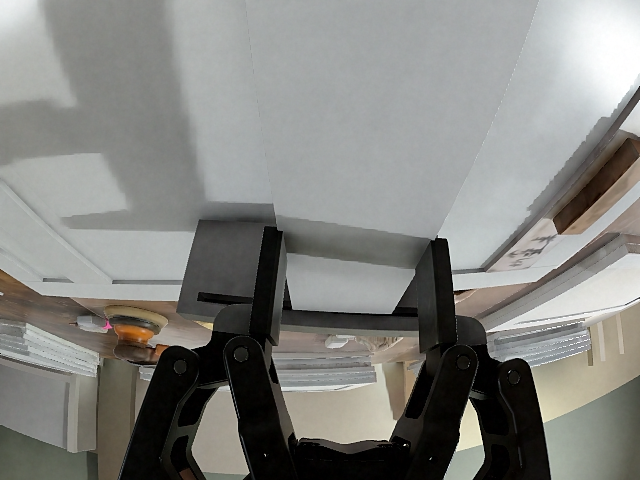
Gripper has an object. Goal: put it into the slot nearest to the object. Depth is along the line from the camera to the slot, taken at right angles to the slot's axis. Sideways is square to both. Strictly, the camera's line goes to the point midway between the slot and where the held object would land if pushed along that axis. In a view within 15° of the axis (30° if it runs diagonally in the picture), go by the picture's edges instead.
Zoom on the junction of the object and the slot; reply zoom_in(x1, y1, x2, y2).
zoom_in(170, 0, 560, 390)
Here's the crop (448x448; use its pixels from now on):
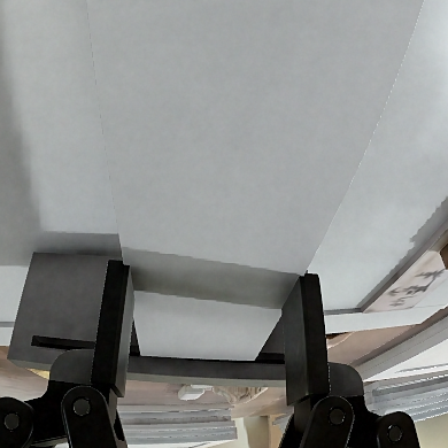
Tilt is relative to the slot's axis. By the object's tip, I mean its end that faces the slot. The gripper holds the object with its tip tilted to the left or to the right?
The tip is tilted to the right.
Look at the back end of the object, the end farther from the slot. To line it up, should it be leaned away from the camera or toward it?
Toward it
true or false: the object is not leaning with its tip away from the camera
true
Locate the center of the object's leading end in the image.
[198, 354]
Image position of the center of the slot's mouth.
[242, 357]
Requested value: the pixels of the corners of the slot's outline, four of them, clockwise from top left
[185, 348], [295, 353], [296, 364], [185, 360]
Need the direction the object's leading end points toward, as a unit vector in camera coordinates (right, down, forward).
[-0.01, 0.54, 0.84]
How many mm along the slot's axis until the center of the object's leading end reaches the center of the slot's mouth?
0.9 mm
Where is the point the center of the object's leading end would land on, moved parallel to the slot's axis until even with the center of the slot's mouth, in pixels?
[197, 354]
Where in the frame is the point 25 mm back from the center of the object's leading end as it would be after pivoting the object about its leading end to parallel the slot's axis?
[203, 336]
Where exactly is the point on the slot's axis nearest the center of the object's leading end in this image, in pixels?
[242, 356]
